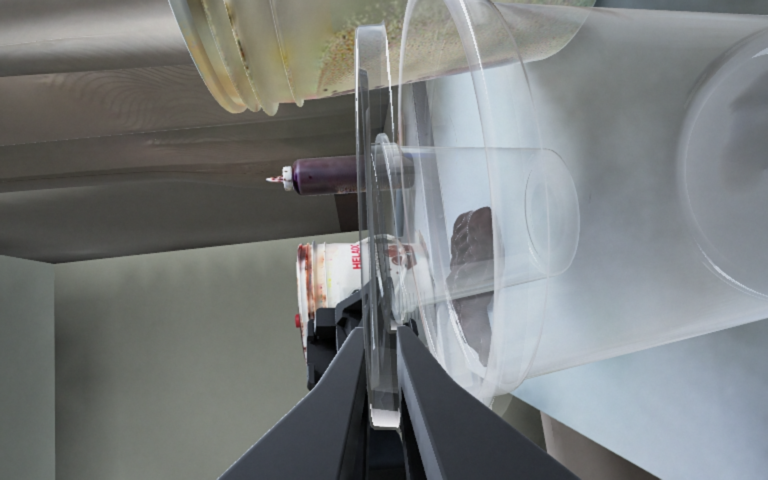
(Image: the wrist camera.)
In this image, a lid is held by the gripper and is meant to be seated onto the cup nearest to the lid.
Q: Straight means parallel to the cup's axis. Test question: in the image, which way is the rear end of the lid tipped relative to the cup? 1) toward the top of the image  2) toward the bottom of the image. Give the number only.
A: 1

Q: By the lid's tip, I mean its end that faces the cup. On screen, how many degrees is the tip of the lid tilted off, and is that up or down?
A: 4°, down

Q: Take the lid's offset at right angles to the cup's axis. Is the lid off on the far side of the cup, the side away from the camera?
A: Yes

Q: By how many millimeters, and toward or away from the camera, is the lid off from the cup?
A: 21.7 mm away from the camera.

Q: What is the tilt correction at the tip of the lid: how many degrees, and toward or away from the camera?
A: 4° away from the camera

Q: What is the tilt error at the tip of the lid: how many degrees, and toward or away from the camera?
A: 4° toward the camera

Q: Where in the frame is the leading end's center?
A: (388, 228)

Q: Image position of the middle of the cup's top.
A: (430, 204)

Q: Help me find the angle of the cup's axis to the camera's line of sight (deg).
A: 79°

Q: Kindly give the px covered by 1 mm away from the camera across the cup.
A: 0.7

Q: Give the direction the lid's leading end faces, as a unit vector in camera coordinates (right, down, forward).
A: [1.00, -0.04, 0.02]

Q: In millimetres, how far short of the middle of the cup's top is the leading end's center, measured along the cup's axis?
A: 10.9 mm

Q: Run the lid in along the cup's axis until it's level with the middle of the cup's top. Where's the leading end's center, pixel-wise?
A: (420, 225)

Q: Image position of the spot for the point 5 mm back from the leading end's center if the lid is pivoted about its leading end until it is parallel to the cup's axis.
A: (373, 230)
